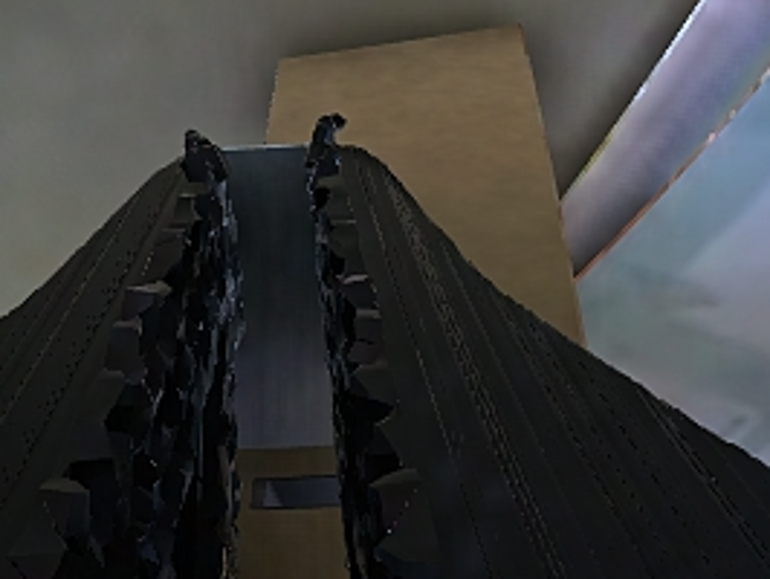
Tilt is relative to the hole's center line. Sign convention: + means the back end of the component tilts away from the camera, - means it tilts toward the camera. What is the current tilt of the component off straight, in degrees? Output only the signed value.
+26
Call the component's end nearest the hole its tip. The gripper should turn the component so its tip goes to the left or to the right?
So the tip goes to the right.
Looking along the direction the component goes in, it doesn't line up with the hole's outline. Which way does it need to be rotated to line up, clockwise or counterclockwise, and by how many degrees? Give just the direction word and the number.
clockwise 9
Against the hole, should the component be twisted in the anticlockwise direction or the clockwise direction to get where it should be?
clockwise
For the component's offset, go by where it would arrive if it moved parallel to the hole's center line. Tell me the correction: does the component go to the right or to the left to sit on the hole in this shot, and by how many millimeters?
To the right, 1.5 millimeters
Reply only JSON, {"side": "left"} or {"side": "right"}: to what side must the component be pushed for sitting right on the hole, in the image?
{"side": "right"}
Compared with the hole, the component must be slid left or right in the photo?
Right
